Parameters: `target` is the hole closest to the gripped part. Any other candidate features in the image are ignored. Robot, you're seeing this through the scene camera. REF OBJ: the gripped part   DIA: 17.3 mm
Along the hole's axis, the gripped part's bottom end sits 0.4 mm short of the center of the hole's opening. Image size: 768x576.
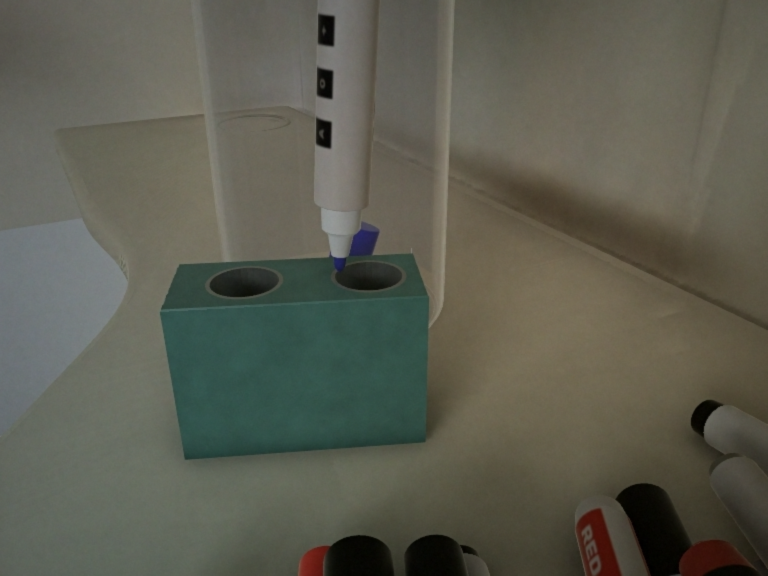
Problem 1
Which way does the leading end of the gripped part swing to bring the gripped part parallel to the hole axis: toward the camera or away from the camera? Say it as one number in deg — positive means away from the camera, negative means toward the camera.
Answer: 1

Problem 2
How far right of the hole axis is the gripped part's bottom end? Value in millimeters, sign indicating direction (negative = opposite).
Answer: -9

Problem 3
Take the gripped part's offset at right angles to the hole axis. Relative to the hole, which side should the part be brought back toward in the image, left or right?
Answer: Right

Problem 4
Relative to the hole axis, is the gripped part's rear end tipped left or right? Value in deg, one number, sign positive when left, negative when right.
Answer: -4

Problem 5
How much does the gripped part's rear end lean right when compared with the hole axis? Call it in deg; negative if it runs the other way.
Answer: 4

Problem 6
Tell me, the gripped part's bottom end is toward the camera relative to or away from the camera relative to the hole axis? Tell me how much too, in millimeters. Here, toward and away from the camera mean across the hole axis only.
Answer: Away, 3 mm

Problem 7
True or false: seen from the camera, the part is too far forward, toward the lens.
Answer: False
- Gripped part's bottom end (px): (339, 271)
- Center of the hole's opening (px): (368, 275)
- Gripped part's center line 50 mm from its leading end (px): (345, 116)
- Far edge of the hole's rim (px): (367, 262)
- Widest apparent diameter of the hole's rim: 67 px
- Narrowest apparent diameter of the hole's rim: 28 px
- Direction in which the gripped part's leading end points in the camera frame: [-0.06, 0.91, 0.42]
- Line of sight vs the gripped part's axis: 66°
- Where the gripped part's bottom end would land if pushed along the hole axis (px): (339, 272)
